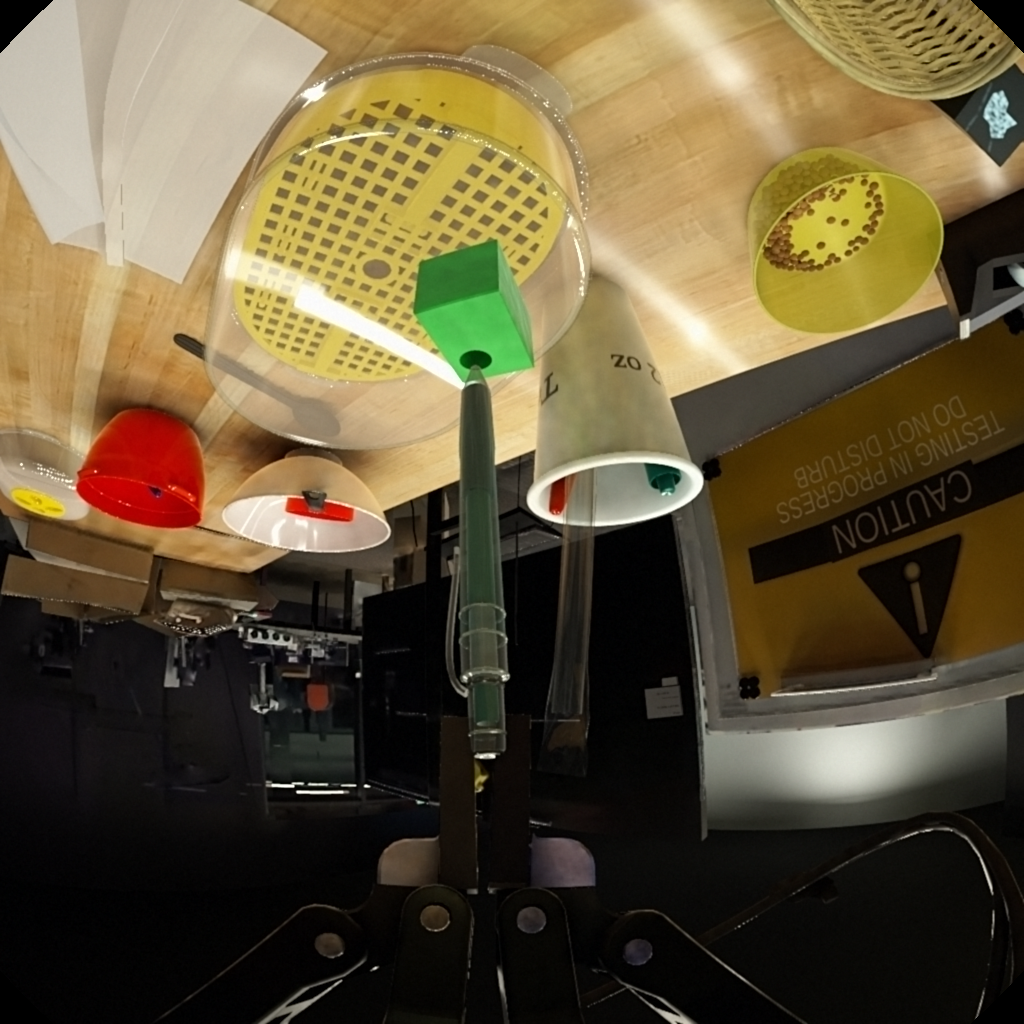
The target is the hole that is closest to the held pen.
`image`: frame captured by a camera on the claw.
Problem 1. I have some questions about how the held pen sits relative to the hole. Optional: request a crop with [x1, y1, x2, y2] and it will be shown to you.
[380, 280, 580, 480]
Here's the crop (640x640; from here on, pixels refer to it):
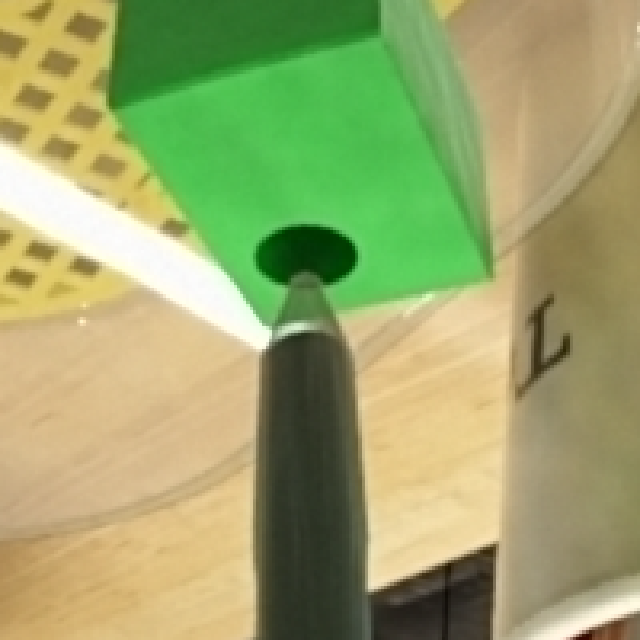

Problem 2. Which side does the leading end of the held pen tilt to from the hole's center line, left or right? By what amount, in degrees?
0°

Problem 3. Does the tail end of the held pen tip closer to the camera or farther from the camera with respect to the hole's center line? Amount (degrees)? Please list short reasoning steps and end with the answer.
If it were straight, the held pen would be seen about 52° from end-on
It's seen about 32° from end-on
Its tail end leans 52 - 32 = 20° closer to the camera, so its leading end points farther from the camera
So: closer, 20°

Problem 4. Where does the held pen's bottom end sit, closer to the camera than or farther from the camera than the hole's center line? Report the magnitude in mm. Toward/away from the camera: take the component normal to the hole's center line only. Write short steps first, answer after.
Leading end at (305,279), hole at (306,257)
Gap along the axis ≈ 10.0 mm
Pushed straight in, it lands at (305,216)
Its miss has a component of 41.1 px closer to the camera
Scale that way ≈ 4.94 px/mm
Offset = 41.1 / 4.94 = 8.3 mm
So: closer, 8.3 mm

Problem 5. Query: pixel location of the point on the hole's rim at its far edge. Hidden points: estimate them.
(306,289)

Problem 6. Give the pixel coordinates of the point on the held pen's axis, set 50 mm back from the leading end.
(309,556)

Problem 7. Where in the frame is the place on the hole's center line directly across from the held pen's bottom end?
(306,319)
